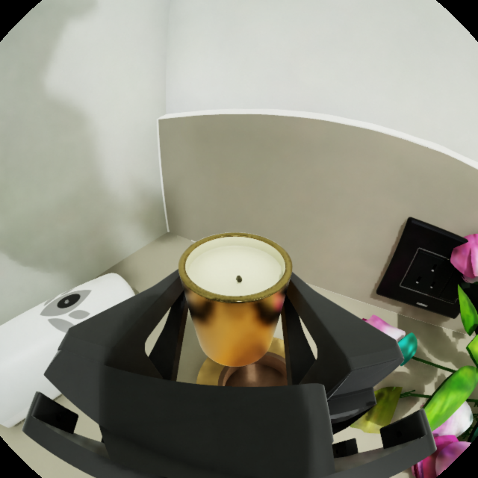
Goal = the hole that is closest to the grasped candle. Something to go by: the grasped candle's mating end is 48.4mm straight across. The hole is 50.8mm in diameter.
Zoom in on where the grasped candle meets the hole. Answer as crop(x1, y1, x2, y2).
crop(70, 170, 340, 440)
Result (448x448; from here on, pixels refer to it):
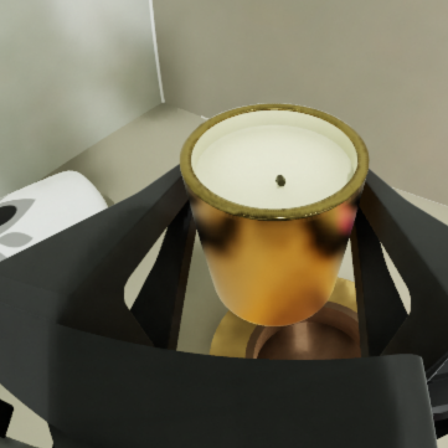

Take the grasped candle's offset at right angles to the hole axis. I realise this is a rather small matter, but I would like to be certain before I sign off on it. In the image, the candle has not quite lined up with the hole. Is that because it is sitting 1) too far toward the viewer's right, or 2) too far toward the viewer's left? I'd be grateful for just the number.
2

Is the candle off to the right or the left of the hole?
It's off to the left.

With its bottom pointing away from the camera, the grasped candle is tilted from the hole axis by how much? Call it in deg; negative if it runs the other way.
-1

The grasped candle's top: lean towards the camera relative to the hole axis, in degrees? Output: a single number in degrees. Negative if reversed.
-1

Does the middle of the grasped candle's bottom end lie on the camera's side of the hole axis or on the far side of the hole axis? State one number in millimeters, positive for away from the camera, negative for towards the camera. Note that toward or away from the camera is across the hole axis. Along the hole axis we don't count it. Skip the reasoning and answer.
22.0

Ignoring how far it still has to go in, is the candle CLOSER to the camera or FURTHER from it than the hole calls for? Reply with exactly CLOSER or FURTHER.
FURTHER
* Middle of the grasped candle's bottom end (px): (274, 276)
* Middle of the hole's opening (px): (315, 356)
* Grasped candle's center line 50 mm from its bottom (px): (274, 181)
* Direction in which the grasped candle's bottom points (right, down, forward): [-0.01, 0.86, 0.51]
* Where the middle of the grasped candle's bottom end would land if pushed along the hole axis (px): (273, 307)
